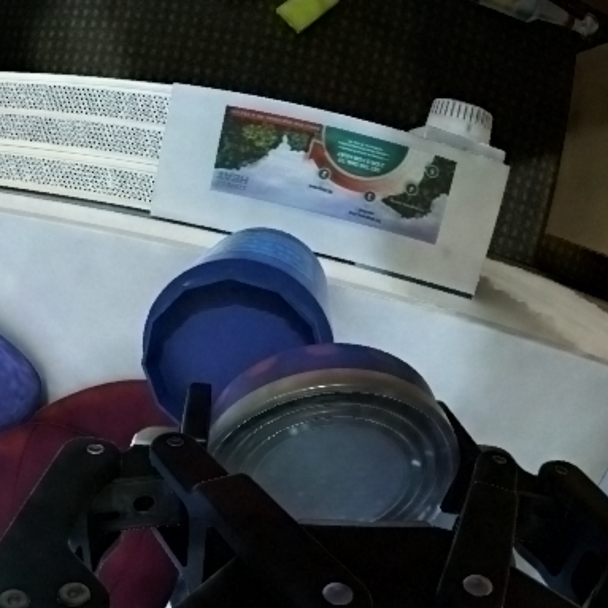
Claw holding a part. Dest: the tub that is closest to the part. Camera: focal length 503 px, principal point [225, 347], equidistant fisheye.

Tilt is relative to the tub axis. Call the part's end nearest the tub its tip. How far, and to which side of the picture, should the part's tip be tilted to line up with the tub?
8° to the right
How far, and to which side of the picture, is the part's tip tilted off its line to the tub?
8° to the left
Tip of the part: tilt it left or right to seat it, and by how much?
Right by 8°
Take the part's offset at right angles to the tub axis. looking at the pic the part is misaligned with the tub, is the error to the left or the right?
to the right
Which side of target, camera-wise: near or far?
Far.
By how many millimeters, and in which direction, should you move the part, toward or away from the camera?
8.0 mm toward the camera
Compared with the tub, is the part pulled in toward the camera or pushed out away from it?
Pushed out
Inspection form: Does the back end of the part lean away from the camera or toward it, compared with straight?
The back end leans 11° away from the camera.
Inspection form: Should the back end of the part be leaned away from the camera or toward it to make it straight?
The back end should be leaned 11° toward the camera.
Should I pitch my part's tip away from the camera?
Yes.
